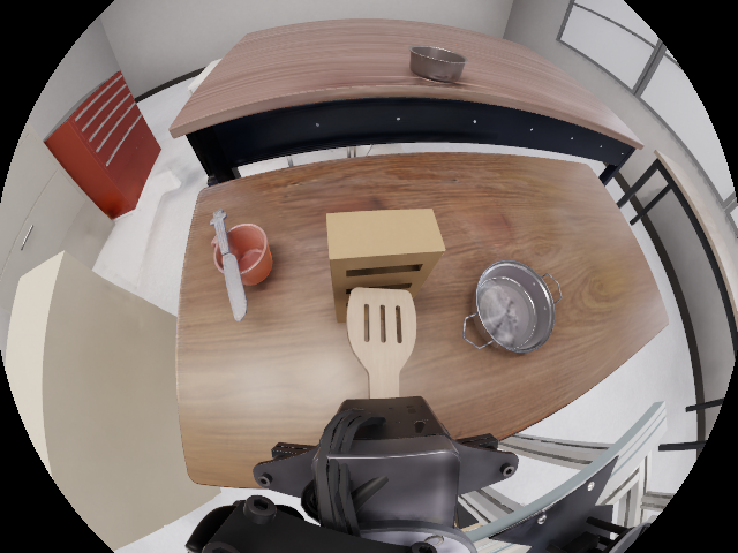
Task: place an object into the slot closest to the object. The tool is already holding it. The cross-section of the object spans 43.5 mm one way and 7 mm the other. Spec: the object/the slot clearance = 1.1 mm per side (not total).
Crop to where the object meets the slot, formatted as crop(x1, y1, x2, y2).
crop(310, 260, 470, 420)
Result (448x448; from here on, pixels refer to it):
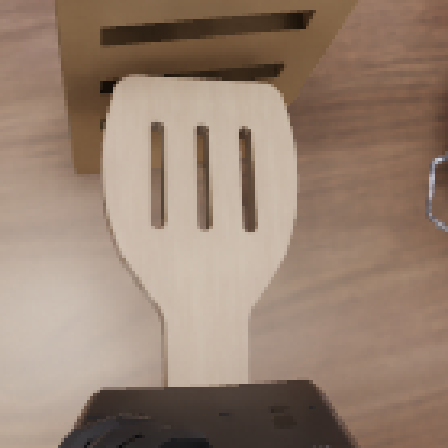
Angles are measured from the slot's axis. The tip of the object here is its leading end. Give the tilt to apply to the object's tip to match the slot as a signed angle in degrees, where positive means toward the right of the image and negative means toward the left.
-7°
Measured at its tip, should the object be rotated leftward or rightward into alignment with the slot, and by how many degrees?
Leftward, 7°
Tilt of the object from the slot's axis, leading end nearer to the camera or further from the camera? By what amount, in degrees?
Further, 3°
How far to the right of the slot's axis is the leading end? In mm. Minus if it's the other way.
0.5
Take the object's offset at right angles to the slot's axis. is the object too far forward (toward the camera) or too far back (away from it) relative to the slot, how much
too far forward, 6.9 mm
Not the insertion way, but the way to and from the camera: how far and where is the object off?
6.9 mm too close to the camera
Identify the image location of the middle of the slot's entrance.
(193, 79)
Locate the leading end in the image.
(196, 83)
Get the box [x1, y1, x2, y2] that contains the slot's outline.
[100, 62, 286, 94]
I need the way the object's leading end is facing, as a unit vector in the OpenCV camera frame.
[-0.01, -0.89, 0.46]
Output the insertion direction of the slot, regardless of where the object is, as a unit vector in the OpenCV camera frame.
[-0.14, -0.90, 0.42]
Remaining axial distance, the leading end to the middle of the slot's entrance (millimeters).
4.0 mm
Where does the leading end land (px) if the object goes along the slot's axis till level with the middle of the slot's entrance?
(193, 68)
